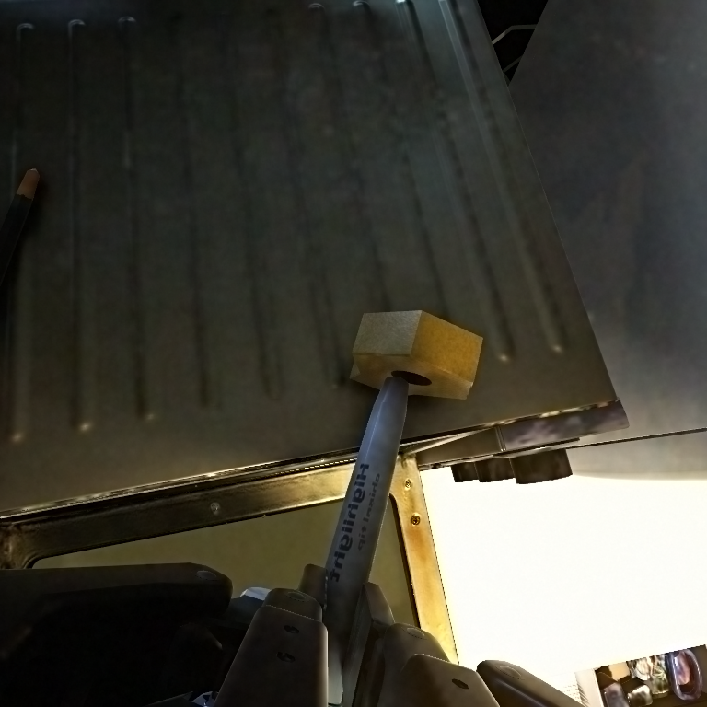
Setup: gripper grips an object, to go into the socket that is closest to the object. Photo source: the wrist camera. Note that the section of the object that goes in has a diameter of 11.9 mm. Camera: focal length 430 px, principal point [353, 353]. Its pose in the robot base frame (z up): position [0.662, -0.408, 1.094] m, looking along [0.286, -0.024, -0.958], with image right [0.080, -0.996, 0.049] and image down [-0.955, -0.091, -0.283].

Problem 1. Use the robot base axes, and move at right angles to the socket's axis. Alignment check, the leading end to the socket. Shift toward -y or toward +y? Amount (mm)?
-y, 4.8 mm
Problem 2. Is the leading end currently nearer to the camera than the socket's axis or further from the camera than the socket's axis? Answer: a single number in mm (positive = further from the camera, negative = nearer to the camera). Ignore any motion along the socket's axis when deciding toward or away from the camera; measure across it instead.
-1.0
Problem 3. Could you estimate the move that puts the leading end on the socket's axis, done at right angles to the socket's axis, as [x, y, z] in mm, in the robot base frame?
[-1.0, -4.8, -0.6]
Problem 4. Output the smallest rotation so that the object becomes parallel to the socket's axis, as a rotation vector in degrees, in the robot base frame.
[-2, -12, 1]
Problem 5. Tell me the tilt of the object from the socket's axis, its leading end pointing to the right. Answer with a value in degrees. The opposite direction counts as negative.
0
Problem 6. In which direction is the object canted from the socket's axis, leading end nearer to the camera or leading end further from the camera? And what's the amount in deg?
Further, 12 deg
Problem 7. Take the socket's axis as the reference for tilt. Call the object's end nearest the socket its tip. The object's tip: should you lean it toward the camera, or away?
toward
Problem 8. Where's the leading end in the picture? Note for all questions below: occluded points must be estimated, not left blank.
[397, 382]
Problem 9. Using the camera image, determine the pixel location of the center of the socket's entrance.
[411, 378]
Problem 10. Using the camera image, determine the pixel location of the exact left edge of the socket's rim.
[390, 372]
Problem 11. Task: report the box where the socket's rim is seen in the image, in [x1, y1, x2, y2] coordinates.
[390, 370, 431, 385]
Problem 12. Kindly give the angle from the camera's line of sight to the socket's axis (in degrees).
75 deg
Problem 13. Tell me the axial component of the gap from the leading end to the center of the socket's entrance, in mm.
3.2 mm
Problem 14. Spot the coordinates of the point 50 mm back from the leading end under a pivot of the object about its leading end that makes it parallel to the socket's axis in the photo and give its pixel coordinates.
[361, 515]
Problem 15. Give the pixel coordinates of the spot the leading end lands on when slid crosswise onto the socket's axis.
[409, 385]
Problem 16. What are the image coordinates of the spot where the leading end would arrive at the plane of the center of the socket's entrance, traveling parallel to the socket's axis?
[399, 374]
